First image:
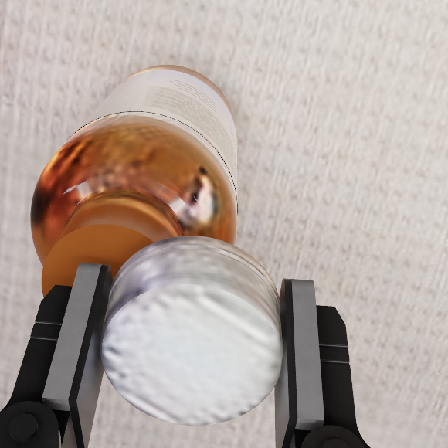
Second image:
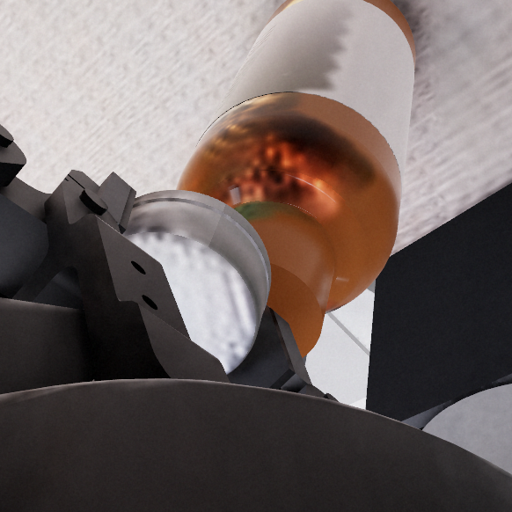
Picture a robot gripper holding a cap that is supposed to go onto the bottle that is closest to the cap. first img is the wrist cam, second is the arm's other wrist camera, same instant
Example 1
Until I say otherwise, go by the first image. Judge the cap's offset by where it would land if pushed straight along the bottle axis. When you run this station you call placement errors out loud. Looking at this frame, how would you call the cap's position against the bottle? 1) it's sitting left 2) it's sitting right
2
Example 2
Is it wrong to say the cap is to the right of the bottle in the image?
No
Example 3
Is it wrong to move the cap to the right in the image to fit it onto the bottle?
Yes
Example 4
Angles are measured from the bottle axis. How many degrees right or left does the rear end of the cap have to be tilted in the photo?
3° left.
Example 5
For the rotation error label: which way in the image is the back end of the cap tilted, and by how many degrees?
Right, 3°
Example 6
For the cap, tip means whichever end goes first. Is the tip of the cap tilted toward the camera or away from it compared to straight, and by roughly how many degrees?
Toward the camera, 7°
